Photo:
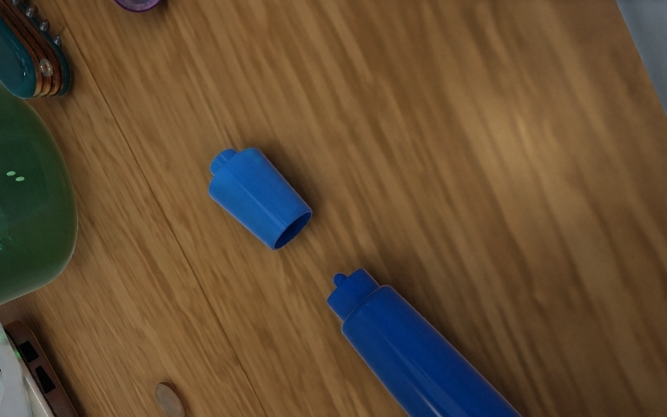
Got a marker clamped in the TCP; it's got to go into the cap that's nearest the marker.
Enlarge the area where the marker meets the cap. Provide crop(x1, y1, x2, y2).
crop(230, 147, 500, 417)
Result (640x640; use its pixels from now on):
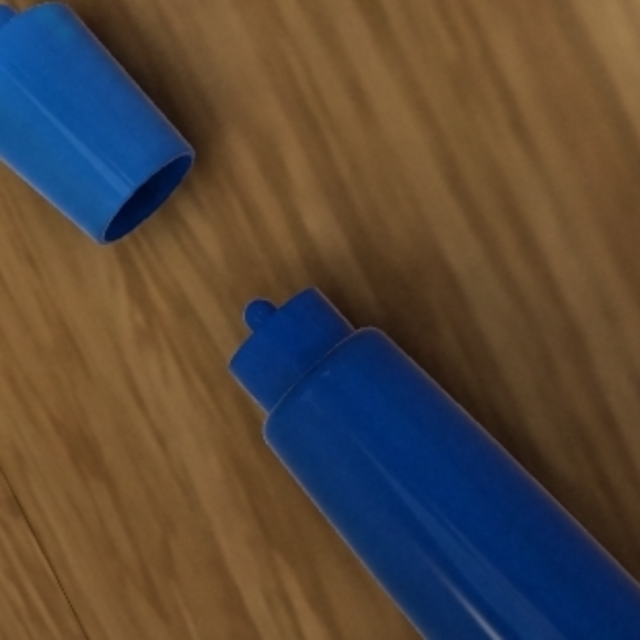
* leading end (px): [249, 302]
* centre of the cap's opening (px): [148, 198]
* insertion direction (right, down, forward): [-0.71, -0.68, 0.19]
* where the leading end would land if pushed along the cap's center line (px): [146, 200]
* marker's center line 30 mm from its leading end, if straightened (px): [465, 518]

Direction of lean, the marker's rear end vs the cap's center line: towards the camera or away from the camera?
towards

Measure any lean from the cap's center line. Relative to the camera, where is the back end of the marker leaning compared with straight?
Toward the camera

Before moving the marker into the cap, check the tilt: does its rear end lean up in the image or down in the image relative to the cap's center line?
down
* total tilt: 8.3 degrees
